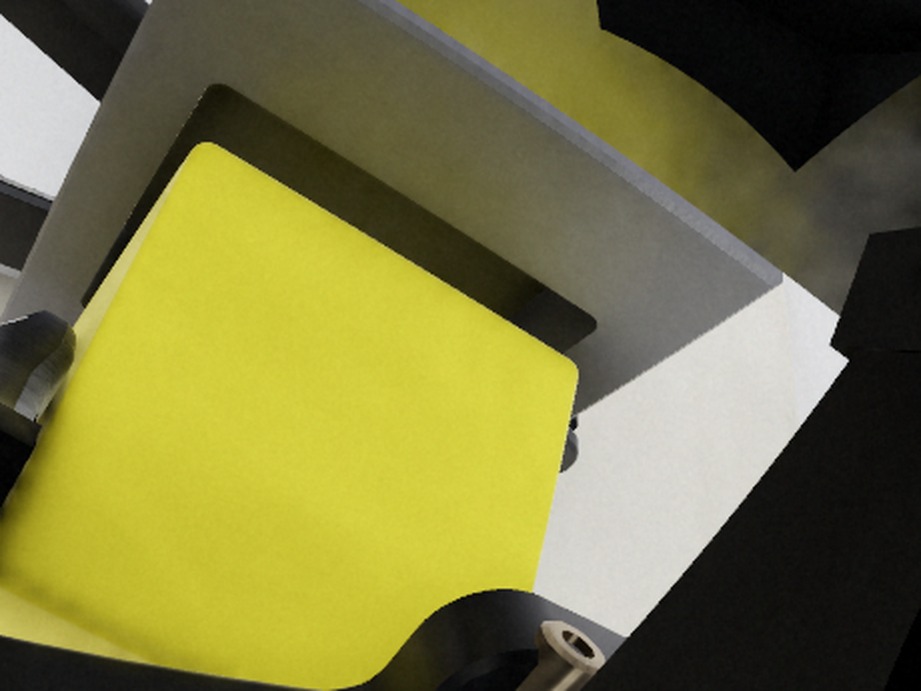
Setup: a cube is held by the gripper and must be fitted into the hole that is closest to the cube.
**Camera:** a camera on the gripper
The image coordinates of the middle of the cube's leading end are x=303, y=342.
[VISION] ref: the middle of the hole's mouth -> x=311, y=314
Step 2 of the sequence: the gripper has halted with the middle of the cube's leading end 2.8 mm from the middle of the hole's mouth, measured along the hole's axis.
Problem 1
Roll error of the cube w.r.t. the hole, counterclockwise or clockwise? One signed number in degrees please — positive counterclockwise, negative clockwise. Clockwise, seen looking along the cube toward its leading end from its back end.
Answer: -1.2
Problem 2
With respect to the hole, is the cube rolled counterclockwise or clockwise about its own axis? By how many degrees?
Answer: 1.2° clockwise
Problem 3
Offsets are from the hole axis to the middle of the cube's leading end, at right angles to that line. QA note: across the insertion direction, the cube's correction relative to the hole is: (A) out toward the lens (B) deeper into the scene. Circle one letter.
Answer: A
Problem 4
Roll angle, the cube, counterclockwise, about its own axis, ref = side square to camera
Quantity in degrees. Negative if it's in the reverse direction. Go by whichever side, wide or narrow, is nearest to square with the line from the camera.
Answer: -15.9
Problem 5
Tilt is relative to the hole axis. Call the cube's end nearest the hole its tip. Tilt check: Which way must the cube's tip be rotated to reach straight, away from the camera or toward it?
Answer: The tip must be rotated 3.1° away from the camera.
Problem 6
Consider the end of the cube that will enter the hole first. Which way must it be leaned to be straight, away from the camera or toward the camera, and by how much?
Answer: Away from the camera, 3.1°
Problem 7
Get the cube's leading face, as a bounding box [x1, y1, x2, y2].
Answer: [75, 130, 585, 484]
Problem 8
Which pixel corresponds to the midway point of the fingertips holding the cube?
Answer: x=243, y=492
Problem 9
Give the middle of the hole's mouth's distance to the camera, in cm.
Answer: 15.8 cm
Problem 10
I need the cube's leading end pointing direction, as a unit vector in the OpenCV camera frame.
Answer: [0.31, -0.75, 0.58]
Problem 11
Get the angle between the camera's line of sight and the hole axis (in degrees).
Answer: 53.1
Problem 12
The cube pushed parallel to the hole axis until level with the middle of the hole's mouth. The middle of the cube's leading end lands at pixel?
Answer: x=308, y=328
